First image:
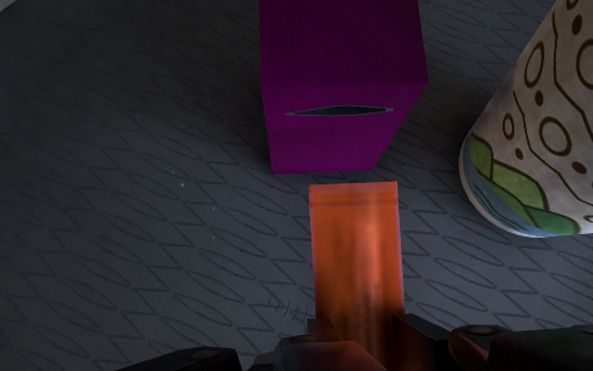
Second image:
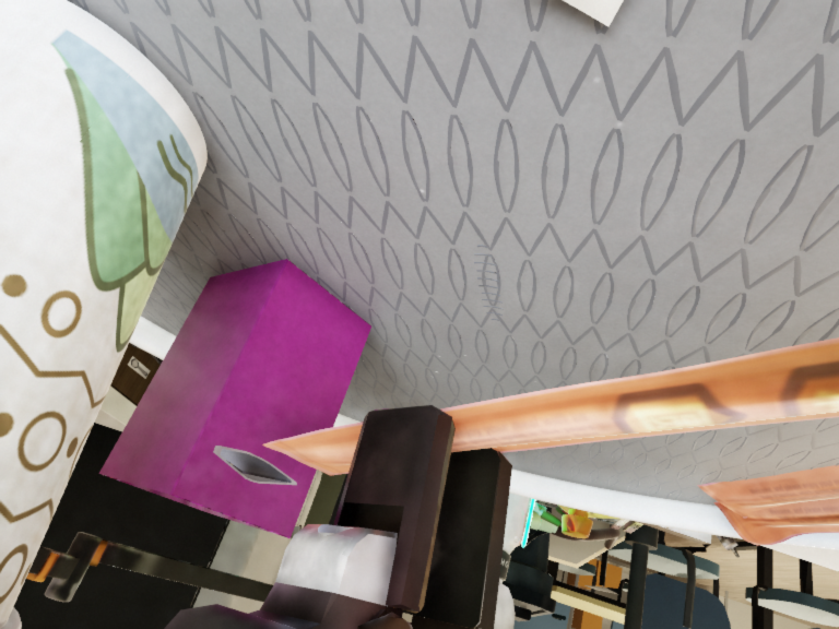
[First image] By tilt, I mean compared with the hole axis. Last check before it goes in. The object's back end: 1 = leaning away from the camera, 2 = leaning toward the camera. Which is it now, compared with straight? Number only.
1
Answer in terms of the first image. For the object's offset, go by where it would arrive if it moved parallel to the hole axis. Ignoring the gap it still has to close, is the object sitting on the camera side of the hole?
No
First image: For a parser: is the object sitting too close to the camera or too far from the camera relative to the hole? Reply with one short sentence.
It is too far from the camera.
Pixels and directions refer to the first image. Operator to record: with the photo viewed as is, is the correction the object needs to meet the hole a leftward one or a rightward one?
Leftward
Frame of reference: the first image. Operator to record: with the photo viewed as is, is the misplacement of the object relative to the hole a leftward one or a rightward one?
Rightward
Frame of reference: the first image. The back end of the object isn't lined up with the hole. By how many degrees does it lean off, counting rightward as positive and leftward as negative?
-2°
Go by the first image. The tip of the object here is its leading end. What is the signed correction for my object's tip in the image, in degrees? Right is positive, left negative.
-2°
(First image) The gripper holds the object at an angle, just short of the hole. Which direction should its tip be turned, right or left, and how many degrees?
Left, 2 degrees
